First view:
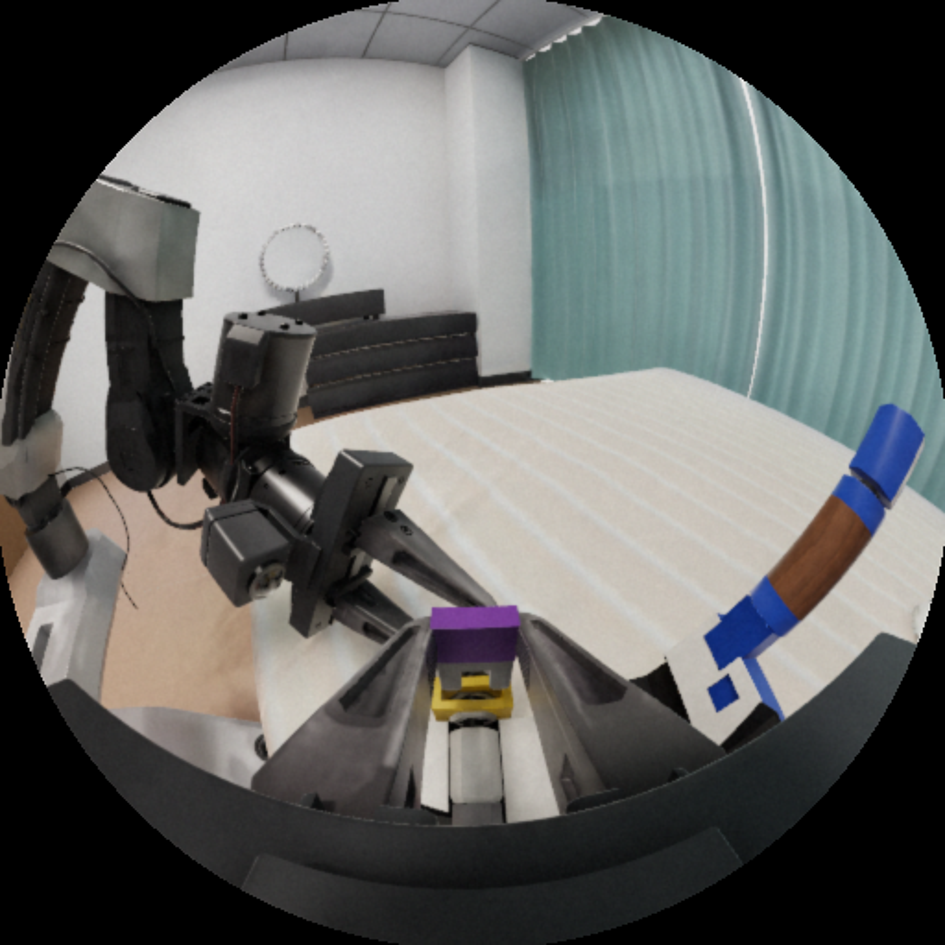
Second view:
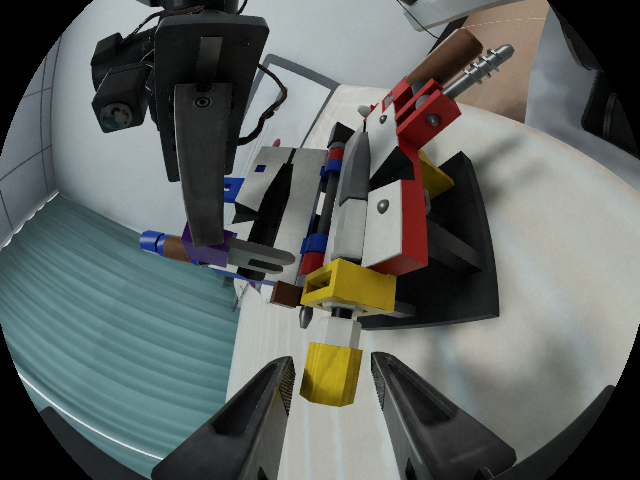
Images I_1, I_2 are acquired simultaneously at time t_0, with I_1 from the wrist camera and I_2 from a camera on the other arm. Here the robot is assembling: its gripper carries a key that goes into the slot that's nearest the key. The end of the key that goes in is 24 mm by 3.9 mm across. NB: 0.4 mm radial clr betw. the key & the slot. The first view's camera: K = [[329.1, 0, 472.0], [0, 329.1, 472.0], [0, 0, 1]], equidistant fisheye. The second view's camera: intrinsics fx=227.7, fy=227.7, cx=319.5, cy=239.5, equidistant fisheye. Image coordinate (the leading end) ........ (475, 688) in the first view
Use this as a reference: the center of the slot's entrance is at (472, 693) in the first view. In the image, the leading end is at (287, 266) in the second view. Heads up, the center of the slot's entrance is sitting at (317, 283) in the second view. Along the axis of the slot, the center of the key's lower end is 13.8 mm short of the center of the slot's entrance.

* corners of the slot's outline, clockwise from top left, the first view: (441, 686), (502, 684), (503, 698), (440, 700)
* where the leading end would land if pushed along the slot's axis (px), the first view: (476, 700)
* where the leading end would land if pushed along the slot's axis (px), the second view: (317, 276)
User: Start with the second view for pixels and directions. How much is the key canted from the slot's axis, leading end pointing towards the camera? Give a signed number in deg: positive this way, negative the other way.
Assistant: -1
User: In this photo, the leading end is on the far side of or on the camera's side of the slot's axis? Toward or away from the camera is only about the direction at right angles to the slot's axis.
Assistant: far side
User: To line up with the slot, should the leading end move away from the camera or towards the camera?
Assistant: towards
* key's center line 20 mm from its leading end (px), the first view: (475, 660)
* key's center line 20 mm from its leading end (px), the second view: (240, 254)
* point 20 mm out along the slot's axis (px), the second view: (272, 268)
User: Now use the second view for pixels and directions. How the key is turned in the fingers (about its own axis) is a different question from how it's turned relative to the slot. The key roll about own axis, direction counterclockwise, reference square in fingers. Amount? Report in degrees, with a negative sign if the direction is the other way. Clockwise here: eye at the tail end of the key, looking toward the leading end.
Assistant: -1
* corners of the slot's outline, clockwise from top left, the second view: (307, 281), (332, 269), (329, 285), (304, 293)
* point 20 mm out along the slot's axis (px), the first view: (470, 673)
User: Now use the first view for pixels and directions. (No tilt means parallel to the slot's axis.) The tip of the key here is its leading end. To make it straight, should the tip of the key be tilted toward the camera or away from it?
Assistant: The tip should be tilted 6° away from the camera.
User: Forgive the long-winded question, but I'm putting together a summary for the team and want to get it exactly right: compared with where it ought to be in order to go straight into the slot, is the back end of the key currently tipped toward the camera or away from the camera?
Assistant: Away
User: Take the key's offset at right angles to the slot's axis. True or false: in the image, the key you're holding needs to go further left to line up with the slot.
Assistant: True
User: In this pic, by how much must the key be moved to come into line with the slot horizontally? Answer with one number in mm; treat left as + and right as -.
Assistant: +1 mm
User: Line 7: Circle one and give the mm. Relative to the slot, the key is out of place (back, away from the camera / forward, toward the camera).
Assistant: Forward, toward the camera, 3 mm
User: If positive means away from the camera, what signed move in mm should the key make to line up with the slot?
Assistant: +3 mm
